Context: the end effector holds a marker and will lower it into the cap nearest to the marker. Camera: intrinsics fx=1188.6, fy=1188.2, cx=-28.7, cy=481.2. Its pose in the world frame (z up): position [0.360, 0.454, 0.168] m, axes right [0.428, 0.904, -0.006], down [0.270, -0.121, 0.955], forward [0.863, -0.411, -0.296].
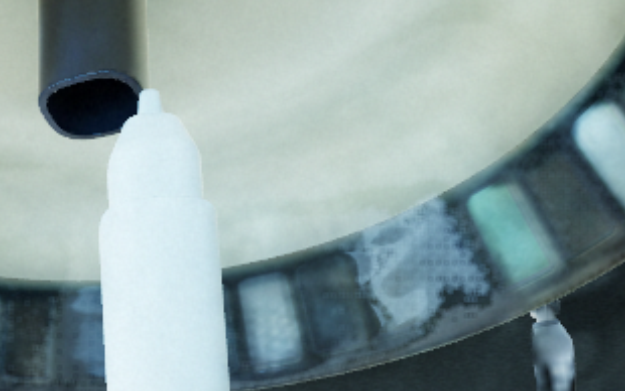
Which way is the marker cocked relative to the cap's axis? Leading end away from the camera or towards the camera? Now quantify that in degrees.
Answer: away, 1 degree

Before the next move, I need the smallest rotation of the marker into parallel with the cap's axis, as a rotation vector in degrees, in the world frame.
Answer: [1, 1, 0]

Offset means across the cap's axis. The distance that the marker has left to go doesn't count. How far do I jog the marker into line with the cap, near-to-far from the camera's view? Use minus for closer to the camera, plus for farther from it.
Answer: +3.6 mm

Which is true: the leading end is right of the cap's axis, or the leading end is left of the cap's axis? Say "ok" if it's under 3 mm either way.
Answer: right

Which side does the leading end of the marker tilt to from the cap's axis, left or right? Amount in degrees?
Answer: left, 1 degree

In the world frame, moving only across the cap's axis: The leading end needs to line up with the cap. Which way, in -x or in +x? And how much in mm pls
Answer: +x, 0.8 mm

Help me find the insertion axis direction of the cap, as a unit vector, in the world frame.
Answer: [0.00, 0.00, -1.00]

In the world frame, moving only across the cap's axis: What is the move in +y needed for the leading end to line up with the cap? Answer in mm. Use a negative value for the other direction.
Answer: -9.7
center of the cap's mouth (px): (94, 107)
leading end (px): (148, 92)
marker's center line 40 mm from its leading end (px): (162, 312)
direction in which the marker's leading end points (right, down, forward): [0.00, -0.95, 0.32]

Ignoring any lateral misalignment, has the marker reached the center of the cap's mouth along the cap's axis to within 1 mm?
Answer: yes
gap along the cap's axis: 0.4 mm
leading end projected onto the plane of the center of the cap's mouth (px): (148, 90)
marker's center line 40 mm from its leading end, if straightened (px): (158, 314)
